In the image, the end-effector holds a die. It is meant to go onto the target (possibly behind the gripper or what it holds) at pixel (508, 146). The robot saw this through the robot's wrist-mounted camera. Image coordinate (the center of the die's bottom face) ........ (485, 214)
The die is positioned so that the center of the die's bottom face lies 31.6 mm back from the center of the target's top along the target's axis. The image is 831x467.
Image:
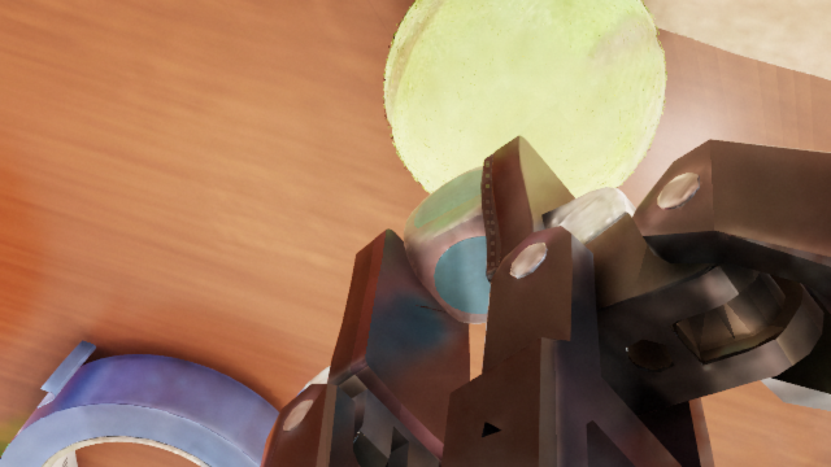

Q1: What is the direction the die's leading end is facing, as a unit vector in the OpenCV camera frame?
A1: [0.10, -0.45, 0.89]
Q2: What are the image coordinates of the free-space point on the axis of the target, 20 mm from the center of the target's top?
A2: (499, 193)
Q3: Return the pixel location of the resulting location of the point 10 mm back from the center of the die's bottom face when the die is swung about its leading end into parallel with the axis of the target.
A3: (479, 244)
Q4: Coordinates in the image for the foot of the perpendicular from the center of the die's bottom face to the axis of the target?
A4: (492, 224)
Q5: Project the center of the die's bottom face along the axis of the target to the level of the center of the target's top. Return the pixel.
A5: (503, 137)
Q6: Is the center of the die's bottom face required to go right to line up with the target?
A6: yes
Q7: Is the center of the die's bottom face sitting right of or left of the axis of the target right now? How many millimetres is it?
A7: left, 2 mm
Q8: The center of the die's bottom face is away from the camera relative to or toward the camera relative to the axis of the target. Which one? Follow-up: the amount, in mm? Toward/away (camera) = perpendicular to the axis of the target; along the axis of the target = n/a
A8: toward, 2 mm
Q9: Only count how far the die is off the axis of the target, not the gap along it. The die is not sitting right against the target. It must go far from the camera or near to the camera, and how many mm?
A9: Far from the camera, by 2 mm.
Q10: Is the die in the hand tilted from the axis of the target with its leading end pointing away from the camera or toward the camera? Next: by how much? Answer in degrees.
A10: away, 5.1°
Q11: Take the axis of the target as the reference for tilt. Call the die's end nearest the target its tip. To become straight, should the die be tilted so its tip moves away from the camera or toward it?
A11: It should be tilted so its tip moves toward the camera.
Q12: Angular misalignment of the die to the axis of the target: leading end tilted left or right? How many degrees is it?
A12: left, 3.6°
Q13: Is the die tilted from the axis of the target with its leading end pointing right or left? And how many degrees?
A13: left, 3.6°
